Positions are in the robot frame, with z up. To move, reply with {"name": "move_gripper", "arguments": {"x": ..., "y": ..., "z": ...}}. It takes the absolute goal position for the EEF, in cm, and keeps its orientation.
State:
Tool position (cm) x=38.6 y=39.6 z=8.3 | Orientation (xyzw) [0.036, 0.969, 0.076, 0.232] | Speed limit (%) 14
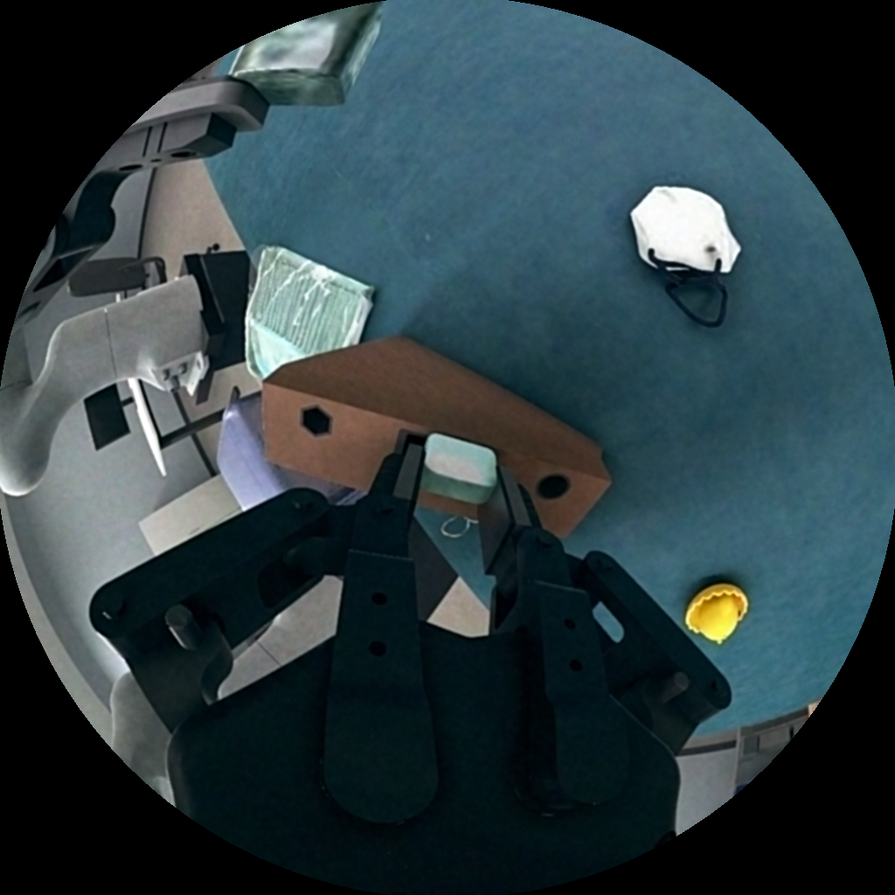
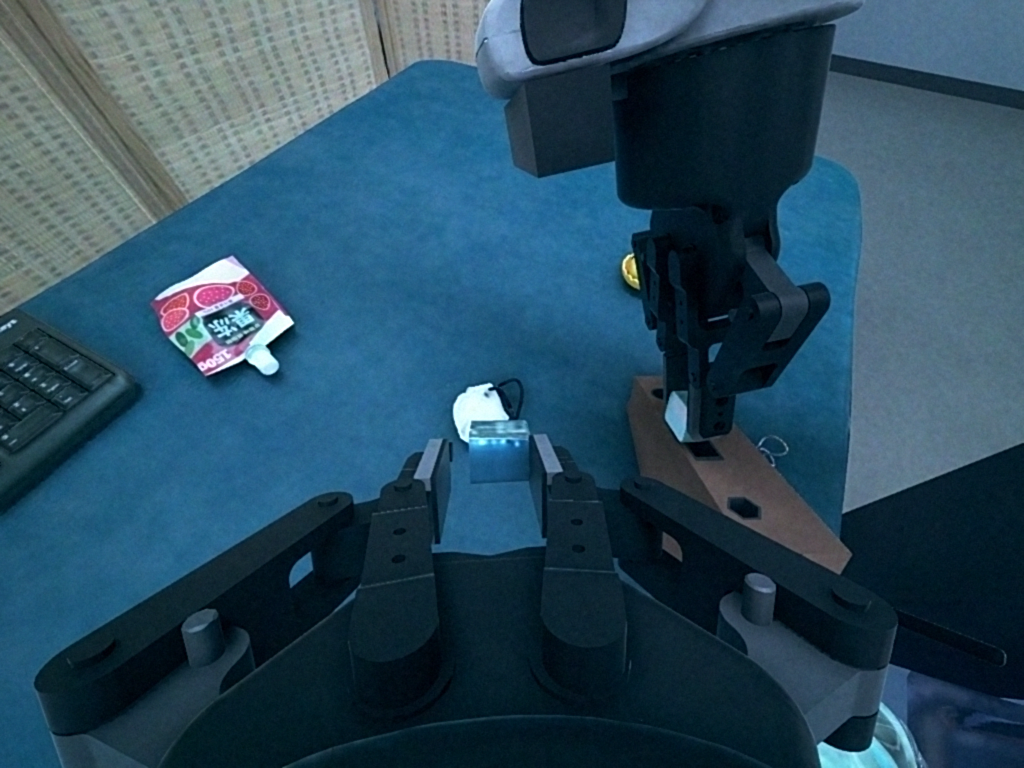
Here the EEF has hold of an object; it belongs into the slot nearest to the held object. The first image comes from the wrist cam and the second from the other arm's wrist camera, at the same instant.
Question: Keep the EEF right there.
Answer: {"name": "move_gripper", "arguments": {"x": 38.6, "y": 39.6, "z": 8.3}}
